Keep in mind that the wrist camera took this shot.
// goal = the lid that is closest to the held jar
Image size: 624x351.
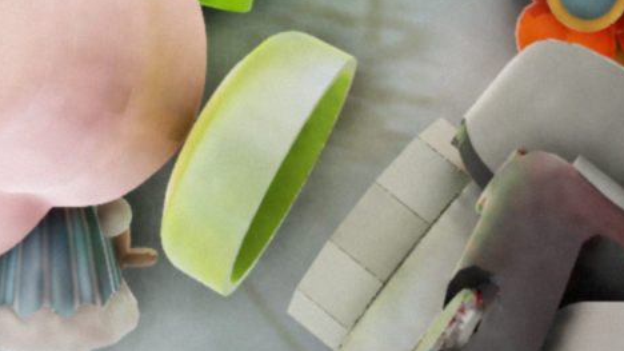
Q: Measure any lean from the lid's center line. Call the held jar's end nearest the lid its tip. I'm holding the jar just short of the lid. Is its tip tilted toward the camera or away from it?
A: Away from the camera.
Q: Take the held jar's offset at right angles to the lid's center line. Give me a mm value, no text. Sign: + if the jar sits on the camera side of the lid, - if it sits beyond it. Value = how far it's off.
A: 11
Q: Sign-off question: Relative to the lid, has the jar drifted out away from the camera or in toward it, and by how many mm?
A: In toward the camera, 11 mm
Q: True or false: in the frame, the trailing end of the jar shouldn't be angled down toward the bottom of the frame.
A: True
